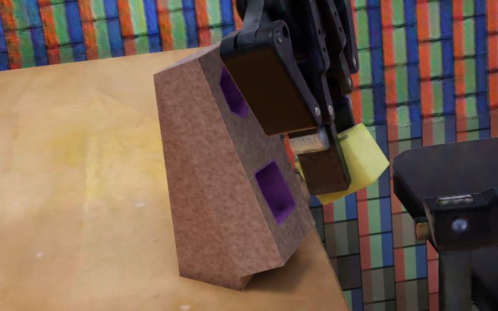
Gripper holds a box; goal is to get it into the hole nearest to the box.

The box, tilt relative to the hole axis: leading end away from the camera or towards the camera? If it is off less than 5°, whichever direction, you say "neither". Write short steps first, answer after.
If it were straight, the box would be seen about 67° from end-on
It's seen about 64° from end-on
Its back end leans 67 - 64 = 3° towards the camera, so its leading end points away from the camera
Final answer: neither
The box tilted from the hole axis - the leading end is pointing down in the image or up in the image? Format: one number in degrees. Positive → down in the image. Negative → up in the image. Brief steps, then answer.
Leading end at (315,174)
30 mm back along its center line: (362,152)
If it were straight, that would be at (366,159)
The difference has a component of 7.4 px up in the image
At about 1.91 px/mm, that's 7.4 / 1.91 = 3.9 mm
Its back end leans asin(3.9 / 30) = 7° that way, so its leading end points down in the image
Final answer: 7
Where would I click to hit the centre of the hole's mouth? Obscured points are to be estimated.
(275,190)
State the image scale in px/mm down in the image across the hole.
1.8
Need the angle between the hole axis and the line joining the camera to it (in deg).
65°
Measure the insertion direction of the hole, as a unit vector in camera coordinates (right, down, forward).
[-0.86, 0.28, 0.44]
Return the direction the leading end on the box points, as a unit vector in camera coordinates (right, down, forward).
[-0.79, 0.39, 0.48]
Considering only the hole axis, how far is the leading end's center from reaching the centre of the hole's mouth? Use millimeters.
25.3 mm
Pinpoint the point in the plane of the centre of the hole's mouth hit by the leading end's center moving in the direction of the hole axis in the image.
(274,187)
